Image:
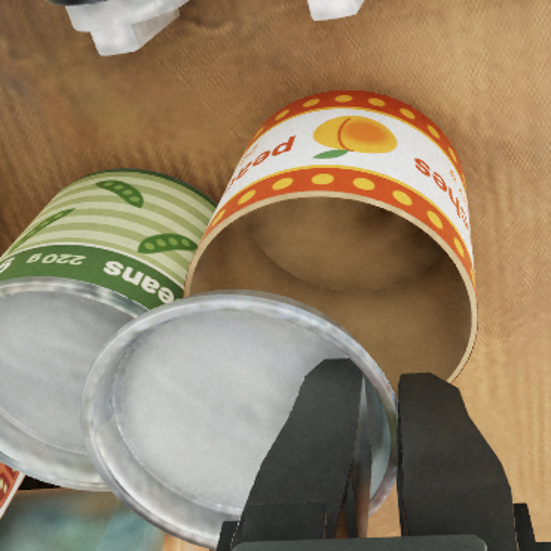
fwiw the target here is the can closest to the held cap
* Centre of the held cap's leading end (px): [248, 408]
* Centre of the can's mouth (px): [329, 318]
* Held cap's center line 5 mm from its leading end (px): [244, 424]
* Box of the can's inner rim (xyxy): [190, 198, 469, 418]
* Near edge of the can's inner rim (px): [359, 199]
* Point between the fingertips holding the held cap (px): [384, 409]
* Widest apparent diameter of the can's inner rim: 284 px
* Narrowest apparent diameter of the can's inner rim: 219 px
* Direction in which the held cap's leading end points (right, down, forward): [0.06, -0.40, 0.92]
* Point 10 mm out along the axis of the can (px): [323, 349]
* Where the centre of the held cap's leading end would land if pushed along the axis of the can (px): [262, 360]
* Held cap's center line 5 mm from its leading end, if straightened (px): [243, 426]
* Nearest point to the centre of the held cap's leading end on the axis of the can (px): [320, 365]

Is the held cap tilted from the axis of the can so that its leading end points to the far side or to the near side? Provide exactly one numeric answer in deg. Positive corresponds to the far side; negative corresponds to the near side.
6

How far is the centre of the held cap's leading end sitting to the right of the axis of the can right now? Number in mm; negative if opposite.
-12.5

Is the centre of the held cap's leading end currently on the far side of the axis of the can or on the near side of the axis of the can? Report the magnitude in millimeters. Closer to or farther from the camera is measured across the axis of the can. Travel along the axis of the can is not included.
16.9 mm to the far side

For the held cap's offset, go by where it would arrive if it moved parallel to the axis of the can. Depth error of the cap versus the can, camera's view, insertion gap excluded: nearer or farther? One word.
farther
